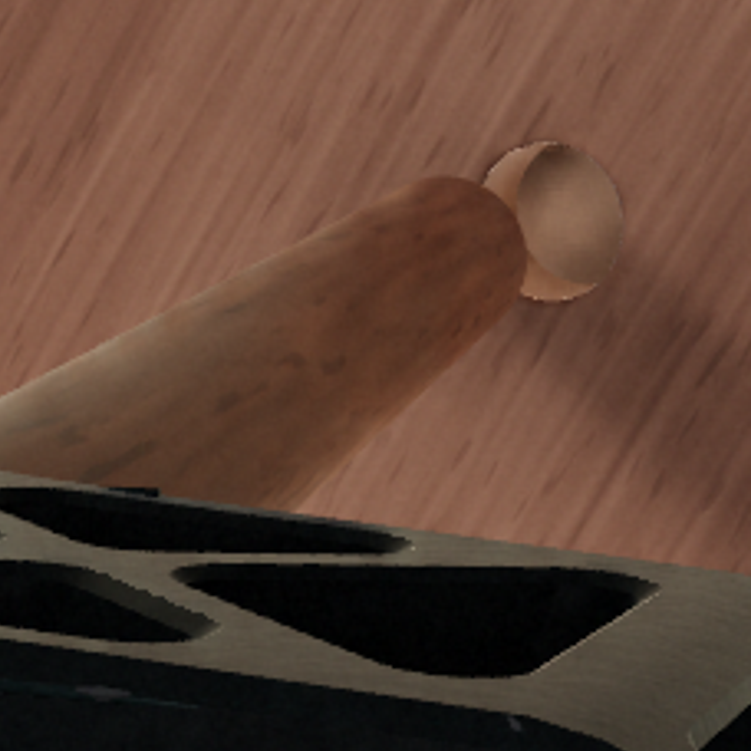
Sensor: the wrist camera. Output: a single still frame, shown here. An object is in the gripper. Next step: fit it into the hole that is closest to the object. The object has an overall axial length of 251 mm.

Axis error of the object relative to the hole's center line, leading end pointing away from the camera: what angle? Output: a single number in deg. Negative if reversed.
12

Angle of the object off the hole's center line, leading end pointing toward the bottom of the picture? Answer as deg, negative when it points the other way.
-4

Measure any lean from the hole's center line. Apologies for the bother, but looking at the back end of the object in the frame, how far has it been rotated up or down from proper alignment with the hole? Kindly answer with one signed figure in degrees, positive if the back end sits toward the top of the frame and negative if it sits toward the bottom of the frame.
-4°
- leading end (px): [446, 256]
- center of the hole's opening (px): [544, 223]
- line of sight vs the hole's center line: 22 degrees
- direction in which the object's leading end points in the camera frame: [0.03, -0.03, 1.00]
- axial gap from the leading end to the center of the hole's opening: 20.1 mm
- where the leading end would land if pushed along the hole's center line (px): [545, 224]
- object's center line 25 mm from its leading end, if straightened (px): [294, 306]
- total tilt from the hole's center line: 13 degrees
